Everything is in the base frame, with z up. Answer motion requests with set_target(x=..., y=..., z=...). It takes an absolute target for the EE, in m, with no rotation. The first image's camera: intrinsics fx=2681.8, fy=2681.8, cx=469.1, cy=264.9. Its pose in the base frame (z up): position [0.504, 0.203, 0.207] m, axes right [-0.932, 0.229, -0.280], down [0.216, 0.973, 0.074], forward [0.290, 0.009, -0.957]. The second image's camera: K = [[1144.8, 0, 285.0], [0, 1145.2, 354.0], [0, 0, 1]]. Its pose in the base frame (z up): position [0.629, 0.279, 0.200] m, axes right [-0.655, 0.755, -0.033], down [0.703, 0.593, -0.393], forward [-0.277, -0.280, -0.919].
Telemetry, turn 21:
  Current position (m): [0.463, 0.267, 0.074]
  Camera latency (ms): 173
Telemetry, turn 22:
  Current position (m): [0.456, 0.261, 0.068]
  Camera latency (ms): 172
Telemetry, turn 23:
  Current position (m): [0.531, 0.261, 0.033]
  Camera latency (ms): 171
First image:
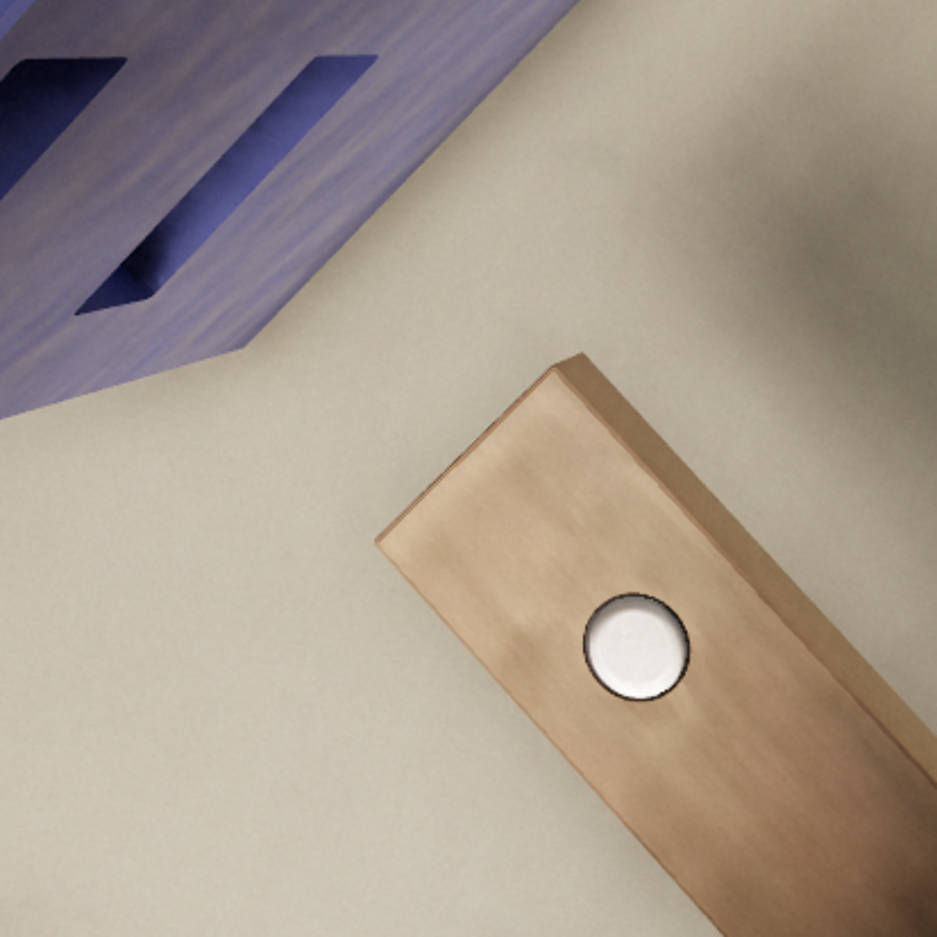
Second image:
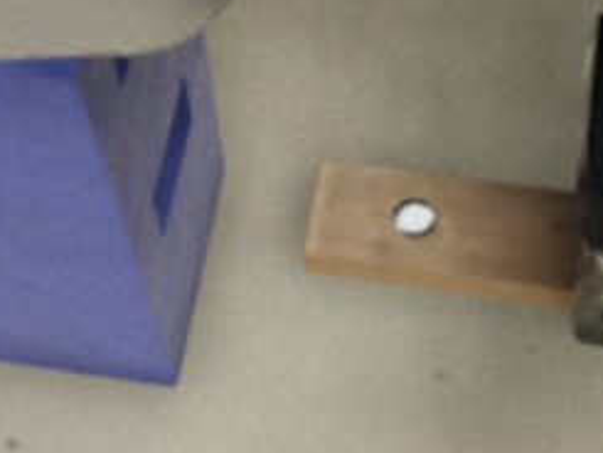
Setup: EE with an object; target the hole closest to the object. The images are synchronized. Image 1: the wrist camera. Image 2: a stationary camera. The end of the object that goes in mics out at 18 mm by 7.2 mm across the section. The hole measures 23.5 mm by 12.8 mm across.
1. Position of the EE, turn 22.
[0.456, 0.261, 0.068]
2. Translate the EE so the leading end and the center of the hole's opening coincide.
set_target(x=0.541, y=0.240, z=0.041)
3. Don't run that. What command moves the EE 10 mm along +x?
set_target(x=0.541, y=0.261, z=0.033)
